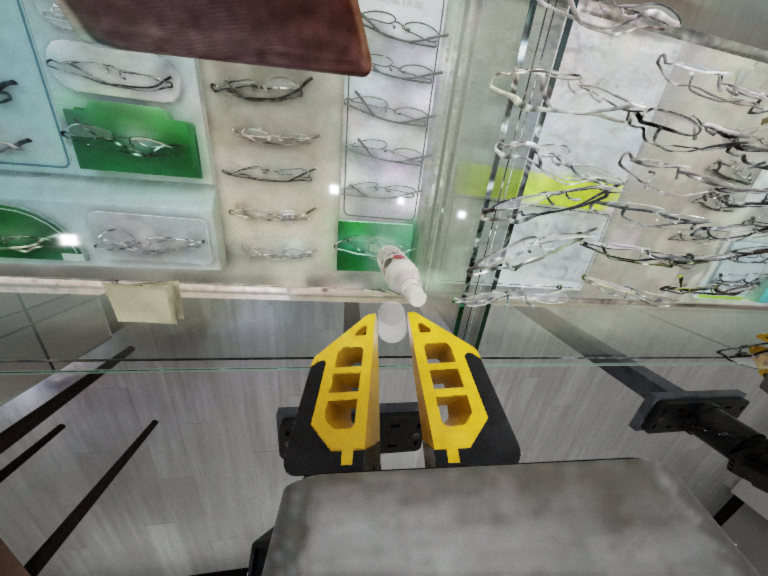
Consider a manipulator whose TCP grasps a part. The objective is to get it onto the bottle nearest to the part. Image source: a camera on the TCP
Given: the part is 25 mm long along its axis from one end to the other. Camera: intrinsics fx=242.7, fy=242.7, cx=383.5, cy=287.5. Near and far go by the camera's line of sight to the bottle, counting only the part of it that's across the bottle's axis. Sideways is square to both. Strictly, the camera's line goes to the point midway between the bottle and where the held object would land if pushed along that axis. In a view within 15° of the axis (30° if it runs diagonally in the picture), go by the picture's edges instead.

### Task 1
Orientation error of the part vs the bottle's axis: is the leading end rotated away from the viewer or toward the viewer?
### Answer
Away
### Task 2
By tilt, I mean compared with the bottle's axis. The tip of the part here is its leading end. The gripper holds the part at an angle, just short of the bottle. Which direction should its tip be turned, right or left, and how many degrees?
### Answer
Left, 5 degrees
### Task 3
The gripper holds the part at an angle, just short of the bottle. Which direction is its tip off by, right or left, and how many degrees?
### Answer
Right, 5 degrees
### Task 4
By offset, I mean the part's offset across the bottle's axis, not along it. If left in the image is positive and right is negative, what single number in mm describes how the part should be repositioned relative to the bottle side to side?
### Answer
-19.5 mm
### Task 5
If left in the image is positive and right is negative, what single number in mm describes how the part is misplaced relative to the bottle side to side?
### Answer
+19.5 mm
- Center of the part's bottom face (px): (391, 313)
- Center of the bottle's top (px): (418, 299)
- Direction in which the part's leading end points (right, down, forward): [0.02, -0.25, 0.97]
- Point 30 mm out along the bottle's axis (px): (432, 320)
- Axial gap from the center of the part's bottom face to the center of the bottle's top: 15.9 mm
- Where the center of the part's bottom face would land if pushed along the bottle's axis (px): (387, 302)
